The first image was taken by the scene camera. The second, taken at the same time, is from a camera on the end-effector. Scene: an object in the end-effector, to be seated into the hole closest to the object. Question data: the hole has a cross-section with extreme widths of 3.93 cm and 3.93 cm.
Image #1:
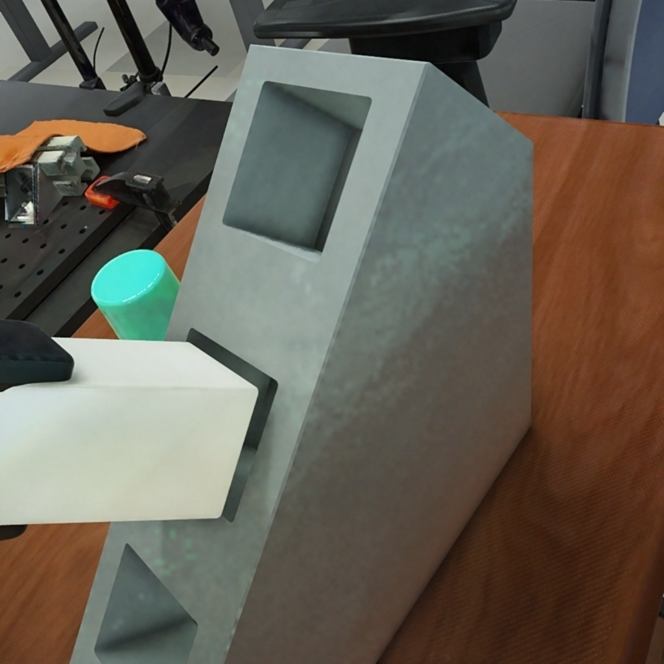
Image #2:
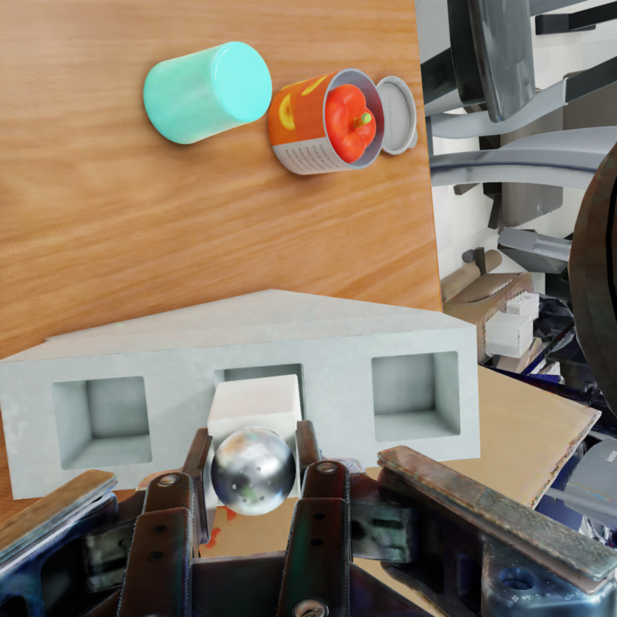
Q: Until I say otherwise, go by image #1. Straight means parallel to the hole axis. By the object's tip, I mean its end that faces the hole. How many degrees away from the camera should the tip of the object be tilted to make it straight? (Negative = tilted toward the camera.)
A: 4°

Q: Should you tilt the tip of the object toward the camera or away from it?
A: away

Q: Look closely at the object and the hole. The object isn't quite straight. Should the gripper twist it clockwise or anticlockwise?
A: clockwise

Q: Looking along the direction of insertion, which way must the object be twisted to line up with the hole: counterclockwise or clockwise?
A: clockwise

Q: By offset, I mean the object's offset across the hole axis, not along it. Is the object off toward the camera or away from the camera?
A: toward the camera

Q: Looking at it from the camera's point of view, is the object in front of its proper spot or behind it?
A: front

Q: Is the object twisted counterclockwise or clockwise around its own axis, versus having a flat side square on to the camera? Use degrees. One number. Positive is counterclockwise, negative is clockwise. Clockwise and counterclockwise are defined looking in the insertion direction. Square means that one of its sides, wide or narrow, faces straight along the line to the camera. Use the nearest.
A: -24

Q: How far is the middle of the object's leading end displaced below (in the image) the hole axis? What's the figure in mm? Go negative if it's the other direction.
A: 1.3

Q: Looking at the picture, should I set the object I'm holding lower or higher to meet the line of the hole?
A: higher

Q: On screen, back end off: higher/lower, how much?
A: Higher, 2°

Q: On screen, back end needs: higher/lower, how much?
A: Lower, 2°
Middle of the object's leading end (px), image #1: (204, 425)
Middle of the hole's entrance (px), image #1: (210, 420)
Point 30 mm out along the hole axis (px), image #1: (107, 423)
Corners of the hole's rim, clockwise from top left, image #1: (190, 326), (279, 382), (232, 524), (153, 451)
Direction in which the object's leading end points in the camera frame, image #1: [0.70, 0.11, 0.71]
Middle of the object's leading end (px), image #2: (261, 417)
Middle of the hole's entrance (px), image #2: (261, 409)
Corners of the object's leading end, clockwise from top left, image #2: (217, 382), (296, 373), (304, 451), (225, 461)
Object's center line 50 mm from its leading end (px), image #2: (256, 452)
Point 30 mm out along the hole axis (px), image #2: (259, 433)
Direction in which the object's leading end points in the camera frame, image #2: [-0.06, -0.03, 1.00]
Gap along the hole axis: 3.5 mm
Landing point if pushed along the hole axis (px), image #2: (261, 414)
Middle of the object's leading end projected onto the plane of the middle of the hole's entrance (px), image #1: (214, 424)
